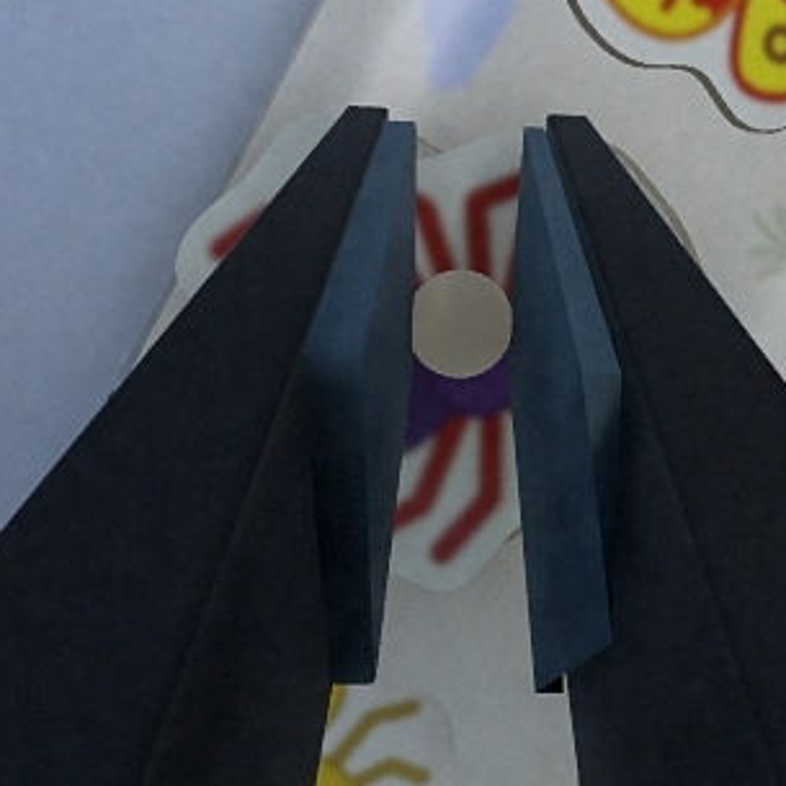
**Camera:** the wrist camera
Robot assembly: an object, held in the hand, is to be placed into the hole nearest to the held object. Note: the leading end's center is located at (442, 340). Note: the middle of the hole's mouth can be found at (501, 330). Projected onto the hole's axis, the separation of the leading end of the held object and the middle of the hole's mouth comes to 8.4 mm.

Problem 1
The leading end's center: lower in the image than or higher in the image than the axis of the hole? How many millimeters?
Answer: 1.2 mm higher
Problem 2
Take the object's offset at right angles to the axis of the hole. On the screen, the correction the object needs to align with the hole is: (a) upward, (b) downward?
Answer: (b) downward
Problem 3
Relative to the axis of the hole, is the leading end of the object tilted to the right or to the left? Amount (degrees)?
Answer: 10° right
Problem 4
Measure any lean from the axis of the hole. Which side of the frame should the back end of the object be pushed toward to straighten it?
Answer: Right
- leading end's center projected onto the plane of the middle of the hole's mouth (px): (433, 325)
